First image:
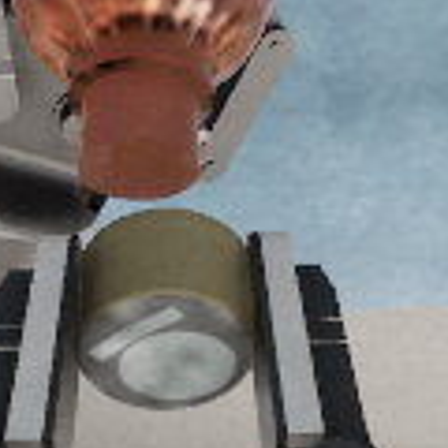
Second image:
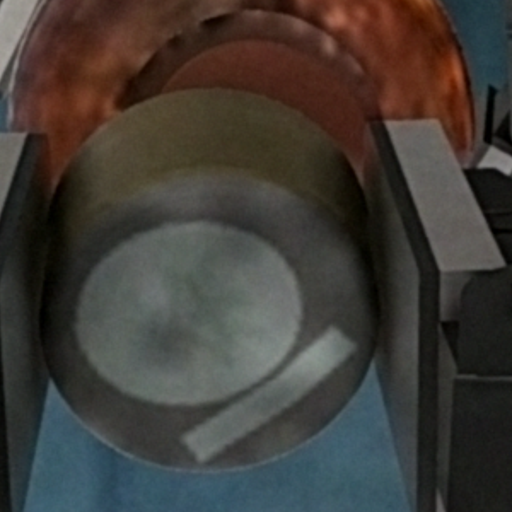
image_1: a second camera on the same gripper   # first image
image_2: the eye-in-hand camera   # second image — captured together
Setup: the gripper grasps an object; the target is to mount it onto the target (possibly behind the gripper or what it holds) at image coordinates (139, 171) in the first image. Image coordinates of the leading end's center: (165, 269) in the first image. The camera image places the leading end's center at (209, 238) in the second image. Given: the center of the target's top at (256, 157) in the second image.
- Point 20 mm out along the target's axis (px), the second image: (264, 175)
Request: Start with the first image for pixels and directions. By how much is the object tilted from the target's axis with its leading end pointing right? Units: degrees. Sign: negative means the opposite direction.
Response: 0
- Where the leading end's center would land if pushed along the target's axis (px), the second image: (207, 209)
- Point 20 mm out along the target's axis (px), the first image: (136, 268)
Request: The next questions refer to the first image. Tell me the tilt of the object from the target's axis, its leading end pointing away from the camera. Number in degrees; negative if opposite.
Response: 18
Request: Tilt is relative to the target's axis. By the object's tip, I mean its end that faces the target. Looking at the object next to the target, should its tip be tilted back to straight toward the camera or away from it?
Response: Its tip should be tilted back toward the camera.
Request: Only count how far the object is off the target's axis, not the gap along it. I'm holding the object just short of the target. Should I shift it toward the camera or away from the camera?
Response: I should shift it away from the camera.
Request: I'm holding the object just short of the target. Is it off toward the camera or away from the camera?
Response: It's off toward the camera.
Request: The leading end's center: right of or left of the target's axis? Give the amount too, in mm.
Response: Right, 5.4 mm
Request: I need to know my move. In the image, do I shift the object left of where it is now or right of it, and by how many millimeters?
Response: Left of it, 5.4 mm
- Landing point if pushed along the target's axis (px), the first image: (166, 157)
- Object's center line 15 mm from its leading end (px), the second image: (211, 314)
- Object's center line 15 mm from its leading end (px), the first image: (165, 343)
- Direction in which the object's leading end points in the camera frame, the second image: [-0.09, -0.31, 0.95]
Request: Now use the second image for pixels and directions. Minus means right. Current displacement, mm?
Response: 5.4 mm
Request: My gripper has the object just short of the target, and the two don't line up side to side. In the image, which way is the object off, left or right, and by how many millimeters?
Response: Left, 5.4 mm
